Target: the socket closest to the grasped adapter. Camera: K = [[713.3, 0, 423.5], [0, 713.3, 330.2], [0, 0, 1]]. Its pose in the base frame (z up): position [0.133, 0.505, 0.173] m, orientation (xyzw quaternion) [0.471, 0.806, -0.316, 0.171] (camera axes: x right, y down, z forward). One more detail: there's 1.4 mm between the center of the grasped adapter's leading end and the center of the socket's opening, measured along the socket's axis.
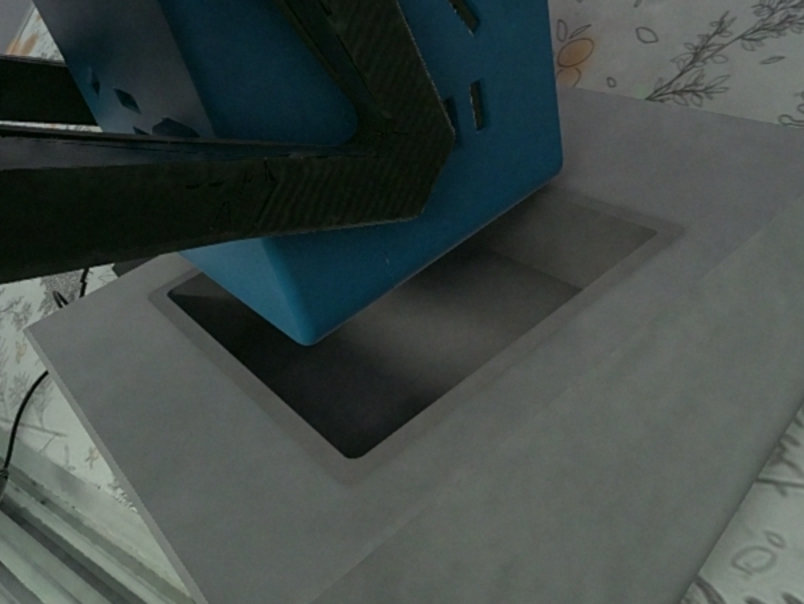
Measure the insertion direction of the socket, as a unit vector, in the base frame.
[0.55, 0.00, -0.84]
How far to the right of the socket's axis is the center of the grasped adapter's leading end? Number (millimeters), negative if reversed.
-4.6
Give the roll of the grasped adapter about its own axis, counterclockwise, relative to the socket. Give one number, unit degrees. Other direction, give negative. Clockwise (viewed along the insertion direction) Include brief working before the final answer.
Across its leading end, its midline runs from (226, 293) to (459, 149)
Matched to the socket, that would run from (224, 292) to (460, 150)
So it's rolled about 1° counterclockwise
Answer: 1
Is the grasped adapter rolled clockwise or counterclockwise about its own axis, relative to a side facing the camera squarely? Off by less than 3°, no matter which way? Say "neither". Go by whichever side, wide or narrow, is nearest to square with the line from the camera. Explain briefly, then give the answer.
Across its leading end, its midline runs from (226, 293) to (459, 149)
Square to the camera, that would run from (208, 260) to (493, 171)
So it's rolled about 28° counterclockwise
Answer: counterclockwise
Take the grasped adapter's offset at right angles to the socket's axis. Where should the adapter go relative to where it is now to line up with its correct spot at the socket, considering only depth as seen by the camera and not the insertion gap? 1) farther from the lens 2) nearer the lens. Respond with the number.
2
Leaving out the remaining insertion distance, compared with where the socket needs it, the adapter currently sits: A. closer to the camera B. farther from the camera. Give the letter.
B
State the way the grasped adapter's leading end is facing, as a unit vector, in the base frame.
[0.53, -0.02, -0.85]
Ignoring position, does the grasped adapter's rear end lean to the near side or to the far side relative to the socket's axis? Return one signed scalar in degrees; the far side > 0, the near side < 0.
-1
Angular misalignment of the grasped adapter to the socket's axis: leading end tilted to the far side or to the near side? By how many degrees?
far side, 1°
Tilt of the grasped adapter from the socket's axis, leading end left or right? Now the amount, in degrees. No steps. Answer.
0°
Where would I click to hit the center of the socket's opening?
(393, 264)
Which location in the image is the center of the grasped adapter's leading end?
(352, 215)
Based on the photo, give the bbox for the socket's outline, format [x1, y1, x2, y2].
[163, 151, 660, 464]
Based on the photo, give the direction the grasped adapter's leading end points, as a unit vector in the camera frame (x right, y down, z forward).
[0.21, 0.75, 0.63]
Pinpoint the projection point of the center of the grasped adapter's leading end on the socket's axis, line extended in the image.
(391, 258)
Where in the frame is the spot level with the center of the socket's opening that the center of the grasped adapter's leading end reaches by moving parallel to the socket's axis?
(354, 221)
